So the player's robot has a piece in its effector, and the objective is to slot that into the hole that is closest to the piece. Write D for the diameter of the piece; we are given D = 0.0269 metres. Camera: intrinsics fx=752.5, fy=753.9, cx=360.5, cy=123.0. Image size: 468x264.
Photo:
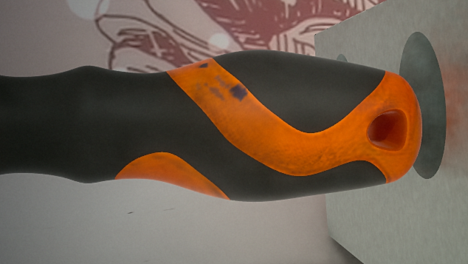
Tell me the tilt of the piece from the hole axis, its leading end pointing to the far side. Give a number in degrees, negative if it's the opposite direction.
3
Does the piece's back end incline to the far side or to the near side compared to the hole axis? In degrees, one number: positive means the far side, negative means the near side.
-3
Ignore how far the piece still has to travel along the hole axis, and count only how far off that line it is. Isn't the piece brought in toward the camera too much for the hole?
Yes
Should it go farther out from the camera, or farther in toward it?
Farther out from the camera, 1 mm.
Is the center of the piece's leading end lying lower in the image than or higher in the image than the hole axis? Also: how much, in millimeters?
lower, 4 mm
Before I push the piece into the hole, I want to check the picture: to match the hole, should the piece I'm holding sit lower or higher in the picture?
higher
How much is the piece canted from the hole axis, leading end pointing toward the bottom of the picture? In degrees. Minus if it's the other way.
4
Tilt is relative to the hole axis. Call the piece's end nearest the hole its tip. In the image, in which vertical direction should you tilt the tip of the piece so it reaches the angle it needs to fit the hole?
Up
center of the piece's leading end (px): (415, 127)
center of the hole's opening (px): (420, 105)
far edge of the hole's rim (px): (398, 108)
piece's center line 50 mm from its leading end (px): (140, 128)
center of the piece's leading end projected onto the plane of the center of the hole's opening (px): (423, 126)
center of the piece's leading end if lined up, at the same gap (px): (412, 106)
